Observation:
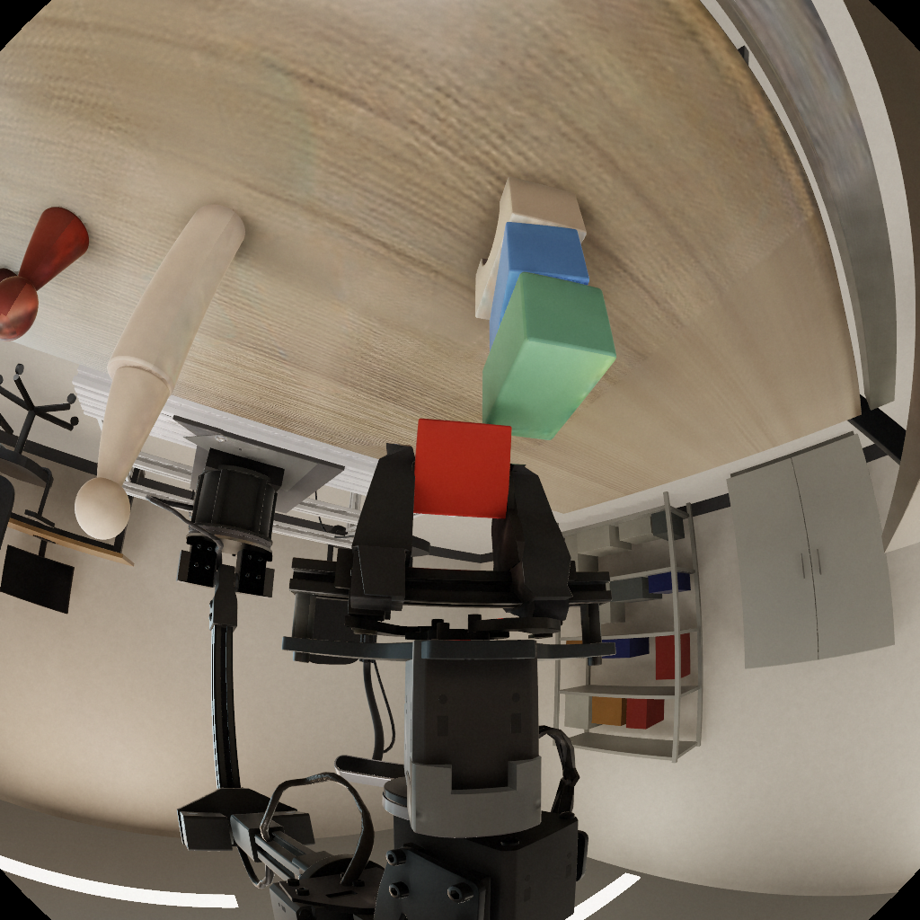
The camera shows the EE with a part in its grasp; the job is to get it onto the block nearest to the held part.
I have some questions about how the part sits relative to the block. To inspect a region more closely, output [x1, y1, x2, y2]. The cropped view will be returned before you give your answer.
[250, 200, 710, 660]
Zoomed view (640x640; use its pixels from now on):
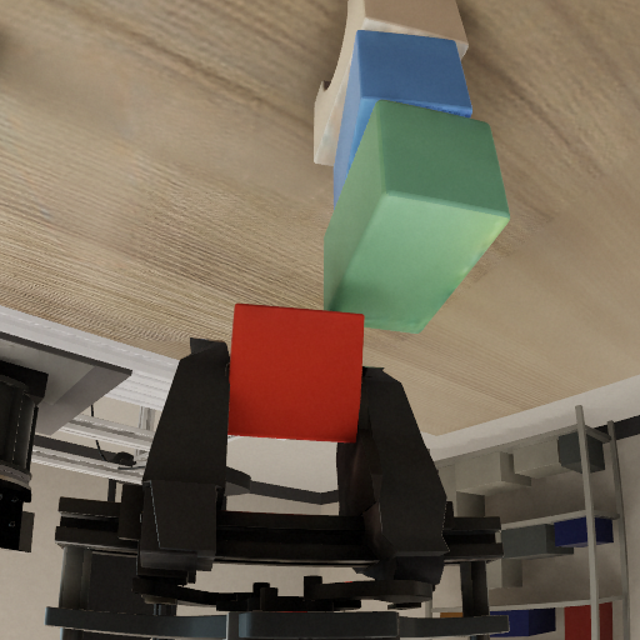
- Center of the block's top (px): [406, 278]
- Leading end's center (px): [293, 319]
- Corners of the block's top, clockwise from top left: [384, 194], [516, 219], [420, 336], [321, 324]
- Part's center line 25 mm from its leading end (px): [286, 419]
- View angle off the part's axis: 78.6 deg
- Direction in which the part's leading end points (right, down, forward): [0.06, -0.99, 0.13]
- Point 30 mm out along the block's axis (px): [412, 396]
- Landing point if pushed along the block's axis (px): [293, 298]

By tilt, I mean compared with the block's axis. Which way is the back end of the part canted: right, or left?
It's canted left.

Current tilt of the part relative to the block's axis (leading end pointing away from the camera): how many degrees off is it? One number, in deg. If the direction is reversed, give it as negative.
-15.6

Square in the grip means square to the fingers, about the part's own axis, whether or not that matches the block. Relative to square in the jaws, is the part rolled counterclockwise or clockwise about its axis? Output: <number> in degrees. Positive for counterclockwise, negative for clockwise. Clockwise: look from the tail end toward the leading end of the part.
1.9

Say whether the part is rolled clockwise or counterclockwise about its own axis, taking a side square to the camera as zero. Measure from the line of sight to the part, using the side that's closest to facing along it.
Clockwise

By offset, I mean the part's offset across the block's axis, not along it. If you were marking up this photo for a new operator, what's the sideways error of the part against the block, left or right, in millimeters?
Left, 28 mm

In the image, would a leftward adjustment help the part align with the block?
No

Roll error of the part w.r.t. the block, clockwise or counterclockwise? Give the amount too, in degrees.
Counterclockwise, 2.1 deg

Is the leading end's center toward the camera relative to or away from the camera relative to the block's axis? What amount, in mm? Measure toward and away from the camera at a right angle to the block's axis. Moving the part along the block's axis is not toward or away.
Away, 9 mm

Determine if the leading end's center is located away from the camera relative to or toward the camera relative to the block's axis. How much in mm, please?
Away, 9 mm
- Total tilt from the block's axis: 15.9 deg
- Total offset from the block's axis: 29 mm
